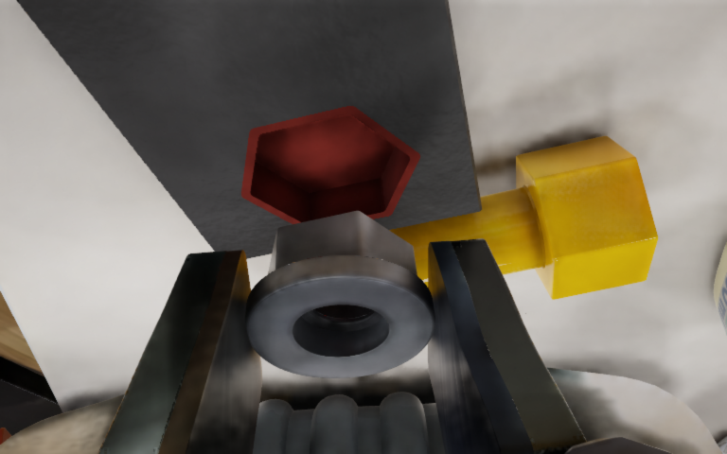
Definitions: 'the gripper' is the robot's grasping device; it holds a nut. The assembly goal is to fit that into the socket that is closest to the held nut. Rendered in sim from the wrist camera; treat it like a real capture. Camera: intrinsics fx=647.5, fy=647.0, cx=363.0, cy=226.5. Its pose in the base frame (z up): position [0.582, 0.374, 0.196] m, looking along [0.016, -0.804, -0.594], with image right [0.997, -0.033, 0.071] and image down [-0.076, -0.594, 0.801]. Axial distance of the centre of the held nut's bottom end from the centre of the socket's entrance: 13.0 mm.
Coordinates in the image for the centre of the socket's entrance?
(327, 176)
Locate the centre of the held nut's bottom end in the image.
(337, 259)
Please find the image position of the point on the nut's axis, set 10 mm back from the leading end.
(340, 320)
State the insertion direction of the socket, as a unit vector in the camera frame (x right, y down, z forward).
[-0.07, -0.80, 0.59]
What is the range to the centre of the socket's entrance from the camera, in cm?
9.5 cm
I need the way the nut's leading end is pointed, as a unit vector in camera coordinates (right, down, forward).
[-0.06, -0.75, 0.66]
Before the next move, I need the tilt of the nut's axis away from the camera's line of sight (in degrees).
51
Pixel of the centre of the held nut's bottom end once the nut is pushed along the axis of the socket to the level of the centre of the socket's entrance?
(333, 188)
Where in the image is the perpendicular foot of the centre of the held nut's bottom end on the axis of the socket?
(331, 248)
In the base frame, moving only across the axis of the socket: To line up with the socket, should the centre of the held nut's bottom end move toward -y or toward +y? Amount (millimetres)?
3 mm +y
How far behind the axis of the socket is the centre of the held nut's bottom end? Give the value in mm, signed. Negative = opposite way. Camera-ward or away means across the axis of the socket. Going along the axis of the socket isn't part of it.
3
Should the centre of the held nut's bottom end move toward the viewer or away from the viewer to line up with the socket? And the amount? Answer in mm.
3 mm toward
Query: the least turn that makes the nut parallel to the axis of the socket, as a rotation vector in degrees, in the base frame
[5, 1, 0]
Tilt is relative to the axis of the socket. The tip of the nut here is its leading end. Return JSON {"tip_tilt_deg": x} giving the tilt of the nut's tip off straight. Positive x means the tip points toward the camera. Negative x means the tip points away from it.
{"tip_tilt_deg": -5}
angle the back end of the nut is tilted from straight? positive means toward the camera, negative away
+5°
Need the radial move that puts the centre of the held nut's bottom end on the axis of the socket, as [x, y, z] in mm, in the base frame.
[-0.7, 2.8, 0.0]
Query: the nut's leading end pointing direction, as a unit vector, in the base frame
[0.01, -0.09, -1.00]
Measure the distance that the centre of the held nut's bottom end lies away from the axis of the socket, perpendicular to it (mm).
3
